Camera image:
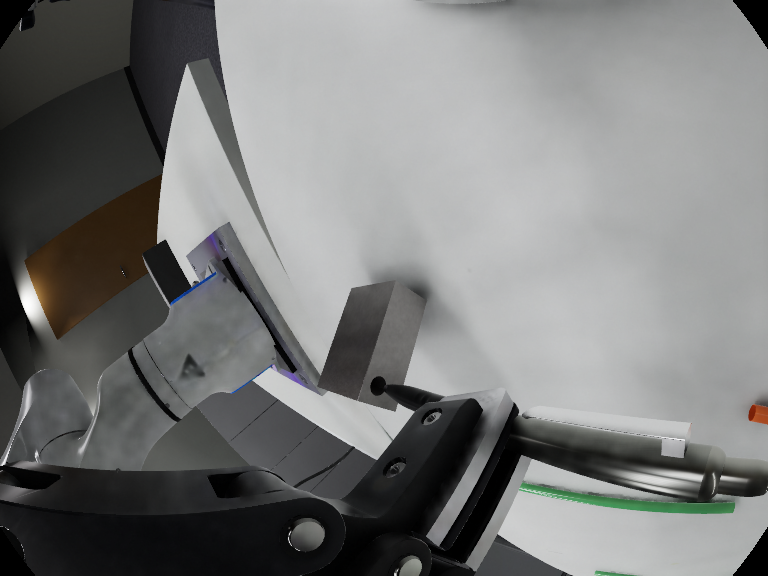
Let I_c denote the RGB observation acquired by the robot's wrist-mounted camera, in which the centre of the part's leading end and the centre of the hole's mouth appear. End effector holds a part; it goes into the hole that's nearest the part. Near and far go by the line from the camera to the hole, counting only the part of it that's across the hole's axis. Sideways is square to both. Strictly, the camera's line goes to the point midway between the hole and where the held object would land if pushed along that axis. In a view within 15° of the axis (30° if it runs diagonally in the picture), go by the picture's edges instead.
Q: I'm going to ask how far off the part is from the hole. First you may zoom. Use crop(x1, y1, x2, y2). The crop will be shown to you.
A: crop(350, 330, 460, 440)
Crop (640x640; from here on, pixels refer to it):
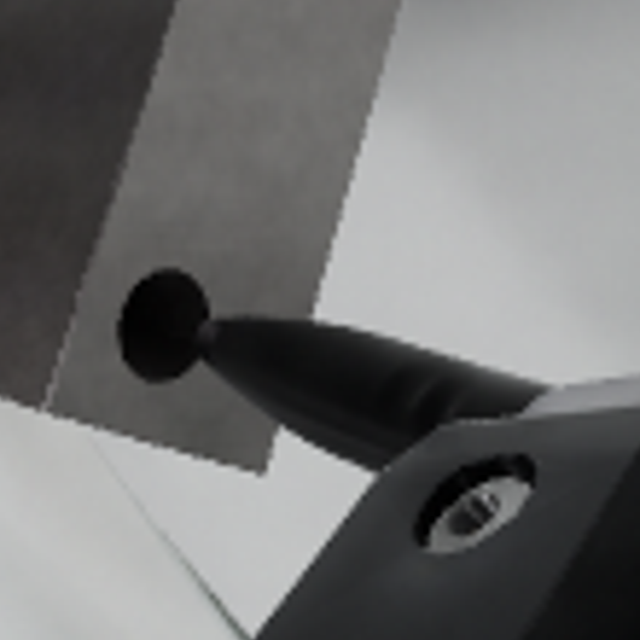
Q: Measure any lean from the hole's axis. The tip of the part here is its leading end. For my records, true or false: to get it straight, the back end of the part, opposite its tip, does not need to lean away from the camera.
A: False
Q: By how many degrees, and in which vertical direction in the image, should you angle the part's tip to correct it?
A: 4° down
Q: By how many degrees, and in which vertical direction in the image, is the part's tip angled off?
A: 4° up
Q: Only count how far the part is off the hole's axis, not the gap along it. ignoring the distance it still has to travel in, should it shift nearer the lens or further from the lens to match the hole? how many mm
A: further from the lens, 1.9 mm
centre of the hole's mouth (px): (164, 326)
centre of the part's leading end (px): (213, 340)
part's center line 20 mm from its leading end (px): (325, 383)
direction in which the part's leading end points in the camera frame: [-0.37, 0.15, 0.92]
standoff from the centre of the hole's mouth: 8.5 mm
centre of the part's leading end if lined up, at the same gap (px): (232, 341)
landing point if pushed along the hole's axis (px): (146, 324)
